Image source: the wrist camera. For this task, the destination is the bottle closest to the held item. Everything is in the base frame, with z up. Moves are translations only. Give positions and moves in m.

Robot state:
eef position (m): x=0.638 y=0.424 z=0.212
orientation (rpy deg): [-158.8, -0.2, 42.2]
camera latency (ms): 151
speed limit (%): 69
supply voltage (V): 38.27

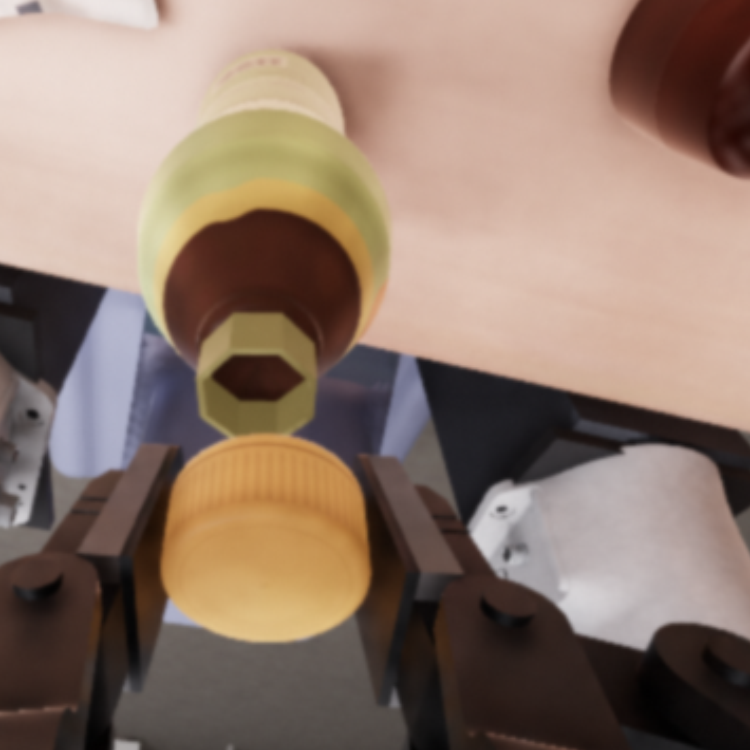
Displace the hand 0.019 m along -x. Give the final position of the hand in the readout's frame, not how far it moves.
x=0.619 y=0.424 z=0.212
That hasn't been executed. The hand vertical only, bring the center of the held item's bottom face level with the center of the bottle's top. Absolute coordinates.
x=0.638 y=0.424 z=0.181
